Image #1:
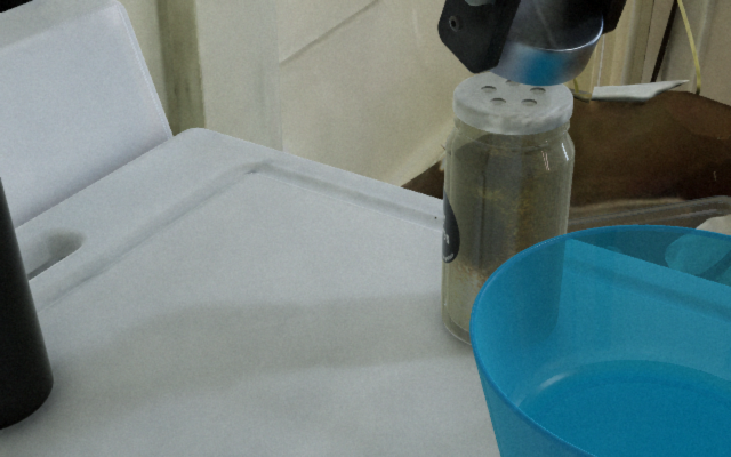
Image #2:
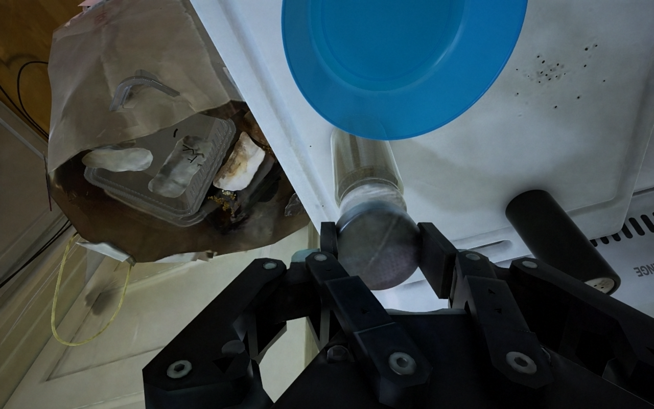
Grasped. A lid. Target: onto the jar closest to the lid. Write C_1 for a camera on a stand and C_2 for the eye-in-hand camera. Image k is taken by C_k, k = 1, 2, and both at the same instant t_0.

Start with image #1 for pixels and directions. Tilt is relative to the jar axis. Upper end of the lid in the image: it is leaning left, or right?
right
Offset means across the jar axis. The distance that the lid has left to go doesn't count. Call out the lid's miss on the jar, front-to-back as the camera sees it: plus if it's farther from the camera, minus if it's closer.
+1.9 mm
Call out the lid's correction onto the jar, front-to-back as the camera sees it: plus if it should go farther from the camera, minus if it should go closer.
-1.9 mm
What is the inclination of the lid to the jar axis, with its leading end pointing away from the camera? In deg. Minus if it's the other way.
16.2
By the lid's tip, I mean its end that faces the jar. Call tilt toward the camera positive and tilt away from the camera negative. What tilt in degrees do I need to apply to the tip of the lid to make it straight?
+16.2°
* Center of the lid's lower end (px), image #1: x=520, y=38
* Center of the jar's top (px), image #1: x=513, y=93
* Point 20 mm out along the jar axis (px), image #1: x=517, y=34
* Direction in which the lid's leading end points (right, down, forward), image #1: [-0.21, 0.63, 0.75]
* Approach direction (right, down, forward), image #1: [0.01, 0.85, 0.53]
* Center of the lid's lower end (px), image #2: x=373, y=239
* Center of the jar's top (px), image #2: x=373, y=215
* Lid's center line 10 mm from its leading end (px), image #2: x=377, y=248
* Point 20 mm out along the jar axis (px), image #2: x=378, y=241
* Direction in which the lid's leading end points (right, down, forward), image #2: [-0.03, -0.31, 0.95]
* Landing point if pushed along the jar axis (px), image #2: x=369, y=216
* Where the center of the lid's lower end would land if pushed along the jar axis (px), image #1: x=517, y=90
